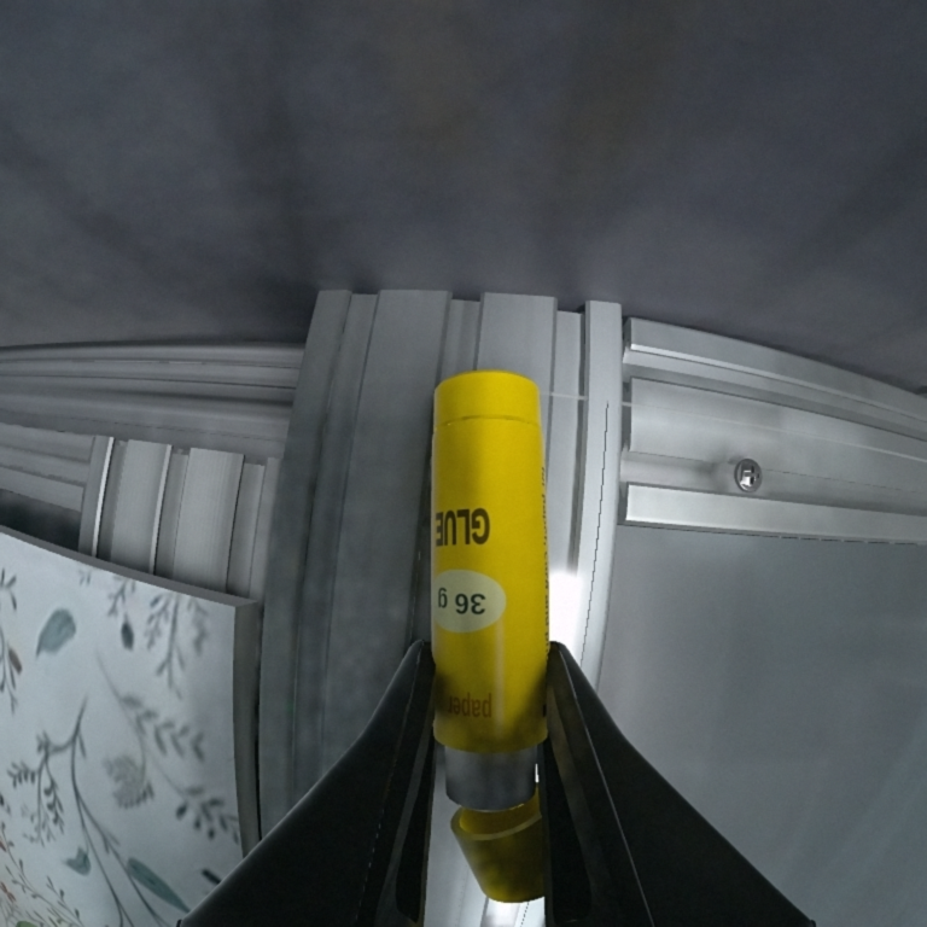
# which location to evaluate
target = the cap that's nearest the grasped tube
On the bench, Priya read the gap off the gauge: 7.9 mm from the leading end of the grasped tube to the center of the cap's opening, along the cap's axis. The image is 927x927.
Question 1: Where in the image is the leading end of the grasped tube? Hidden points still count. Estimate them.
(490,793)

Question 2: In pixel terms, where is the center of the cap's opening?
(502,808)

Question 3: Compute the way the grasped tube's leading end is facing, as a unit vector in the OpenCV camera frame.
[0.01, 0.97, -0.24]

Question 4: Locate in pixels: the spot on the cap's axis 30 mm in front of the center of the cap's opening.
(458,702)

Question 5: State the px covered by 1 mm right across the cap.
4.3

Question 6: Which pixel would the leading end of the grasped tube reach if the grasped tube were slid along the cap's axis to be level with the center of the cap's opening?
(502,820)

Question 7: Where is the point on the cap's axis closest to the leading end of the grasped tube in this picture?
(491,783)

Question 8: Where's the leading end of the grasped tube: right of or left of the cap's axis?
left

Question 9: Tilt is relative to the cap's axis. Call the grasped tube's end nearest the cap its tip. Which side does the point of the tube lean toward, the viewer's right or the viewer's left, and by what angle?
The viewer's left, 19°

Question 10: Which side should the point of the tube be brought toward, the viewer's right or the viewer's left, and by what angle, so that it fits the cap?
The viewer's right, 19°

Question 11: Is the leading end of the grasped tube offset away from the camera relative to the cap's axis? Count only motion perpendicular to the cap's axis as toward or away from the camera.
no

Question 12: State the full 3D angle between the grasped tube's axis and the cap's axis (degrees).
19 deg
